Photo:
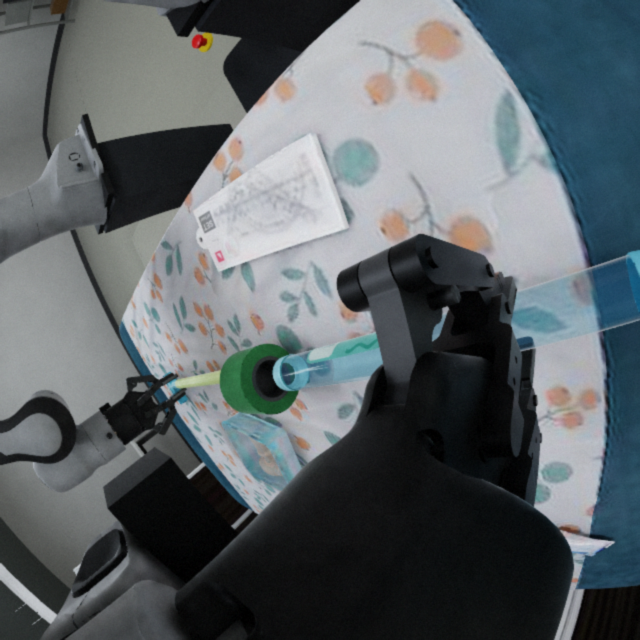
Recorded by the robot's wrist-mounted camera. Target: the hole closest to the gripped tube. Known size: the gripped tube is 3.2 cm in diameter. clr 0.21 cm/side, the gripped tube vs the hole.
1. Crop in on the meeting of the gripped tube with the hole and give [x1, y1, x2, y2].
[230, 290, 410, 470]
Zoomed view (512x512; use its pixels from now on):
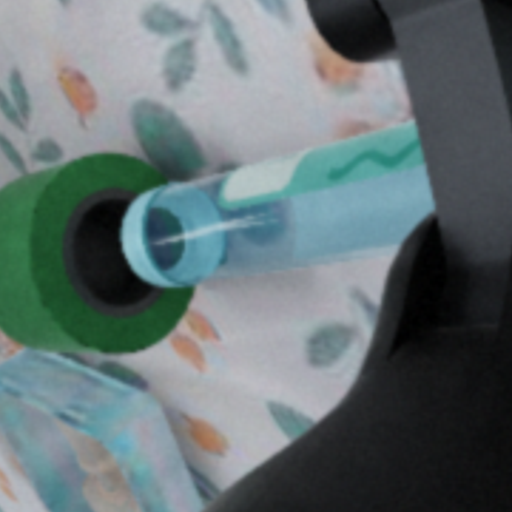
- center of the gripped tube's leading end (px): (159, 238)
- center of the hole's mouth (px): (119, 252)
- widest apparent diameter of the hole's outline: 108 px
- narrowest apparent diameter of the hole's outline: 90 px
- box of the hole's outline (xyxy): [72, 198, 163, 306]
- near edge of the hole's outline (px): (73, 259)
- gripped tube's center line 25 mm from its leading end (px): (208, 229)
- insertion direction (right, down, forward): [-0.66, 0.23, 0.71]
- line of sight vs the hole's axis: 34 degrees
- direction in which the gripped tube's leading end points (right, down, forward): [-0.66, 0.24, 0.72]
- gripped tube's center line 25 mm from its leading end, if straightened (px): (209, 230)
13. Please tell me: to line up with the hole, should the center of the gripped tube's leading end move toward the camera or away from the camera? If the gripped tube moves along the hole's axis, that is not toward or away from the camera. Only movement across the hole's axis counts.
toward
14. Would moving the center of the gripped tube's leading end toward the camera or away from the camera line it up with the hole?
toward
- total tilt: 1 degree
